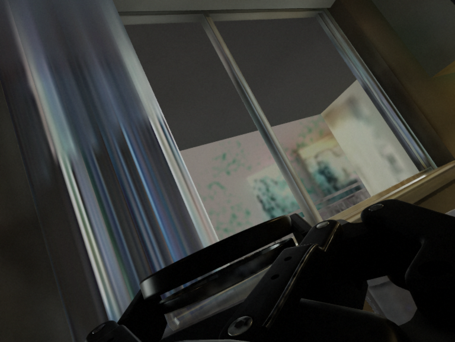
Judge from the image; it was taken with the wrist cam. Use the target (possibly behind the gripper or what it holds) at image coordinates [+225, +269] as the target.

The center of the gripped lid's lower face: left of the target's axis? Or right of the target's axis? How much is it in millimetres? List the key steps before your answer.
Lower end at [223, 264], target at [225, 269]
Gap along the axis ≈ 2.5 mm
Pushed straight on, it lands at [225, 269]
Its miss has a component of 0.0 px right
Scale that way ≈ 1.97 px/mm
Offset = 0.0 / 1.97 = 0.0 mm
Answer: 0.0 mm
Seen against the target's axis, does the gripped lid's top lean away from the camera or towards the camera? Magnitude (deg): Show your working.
If it were straight, the gripped lid would be seen about 89° from end-on
It's seen about 90° from end-on
Its top leans 90 - 89 = 1° away from the camera, so its lower end points towards the camera
Answer: away, 1°
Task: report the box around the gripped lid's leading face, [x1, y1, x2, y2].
[145, 230, 296, 302]
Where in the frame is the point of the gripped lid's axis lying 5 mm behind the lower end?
[219, 255]
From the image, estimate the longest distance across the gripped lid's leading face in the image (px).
168 px
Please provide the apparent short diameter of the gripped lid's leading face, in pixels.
1 px
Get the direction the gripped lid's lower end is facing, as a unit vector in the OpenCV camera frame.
[0.41, 0.87, -0.27]
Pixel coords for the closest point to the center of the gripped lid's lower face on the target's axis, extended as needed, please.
[223, 264]
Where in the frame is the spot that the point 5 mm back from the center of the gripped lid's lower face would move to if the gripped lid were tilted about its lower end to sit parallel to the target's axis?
[219, 255]
